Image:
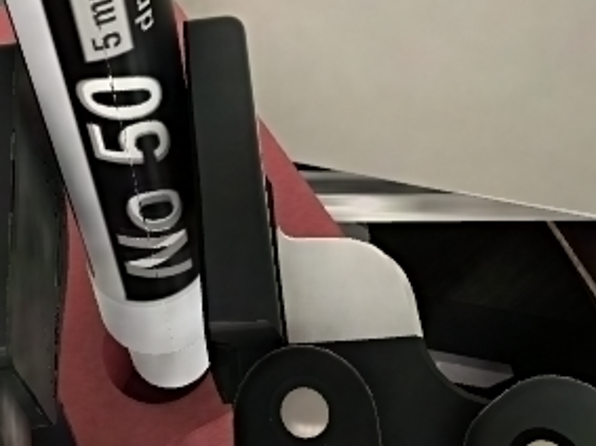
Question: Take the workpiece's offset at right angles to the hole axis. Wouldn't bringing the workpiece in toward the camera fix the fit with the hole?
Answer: No
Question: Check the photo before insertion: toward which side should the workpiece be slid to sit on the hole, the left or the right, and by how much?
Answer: The left, 2 mm
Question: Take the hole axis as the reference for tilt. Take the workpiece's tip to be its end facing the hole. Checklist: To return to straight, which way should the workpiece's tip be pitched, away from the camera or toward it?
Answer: The tip should be pitched 4° away from the camera.
